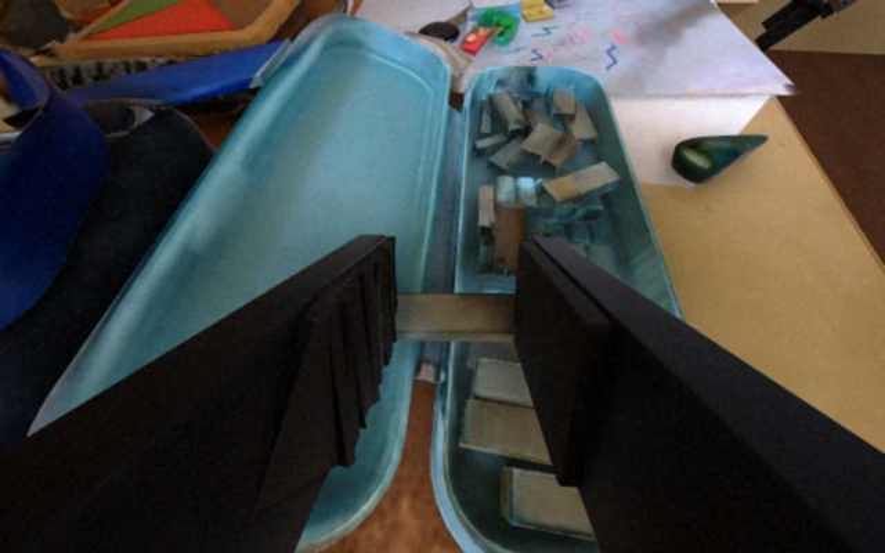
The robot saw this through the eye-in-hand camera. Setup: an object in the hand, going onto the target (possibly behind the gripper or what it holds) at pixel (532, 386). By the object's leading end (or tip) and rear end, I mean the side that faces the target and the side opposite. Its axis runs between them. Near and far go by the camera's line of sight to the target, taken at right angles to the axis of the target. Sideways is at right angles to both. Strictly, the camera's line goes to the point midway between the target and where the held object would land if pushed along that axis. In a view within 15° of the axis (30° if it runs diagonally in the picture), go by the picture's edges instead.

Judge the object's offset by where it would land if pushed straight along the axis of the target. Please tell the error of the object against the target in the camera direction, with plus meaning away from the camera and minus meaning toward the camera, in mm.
+7 mm

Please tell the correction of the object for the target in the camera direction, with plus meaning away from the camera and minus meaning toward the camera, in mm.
-7 mm

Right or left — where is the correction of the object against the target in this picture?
Right

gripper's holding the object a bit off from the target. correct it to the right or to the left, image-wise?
to the right

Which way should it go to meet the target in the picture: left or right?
Right

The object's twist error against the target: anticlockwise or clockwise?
The twist error is anticlockwise.

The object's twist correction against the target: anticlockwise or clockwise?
The twist correction is clockwise.

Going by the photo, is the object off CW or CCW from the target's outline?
It's off 8.8° CCW.
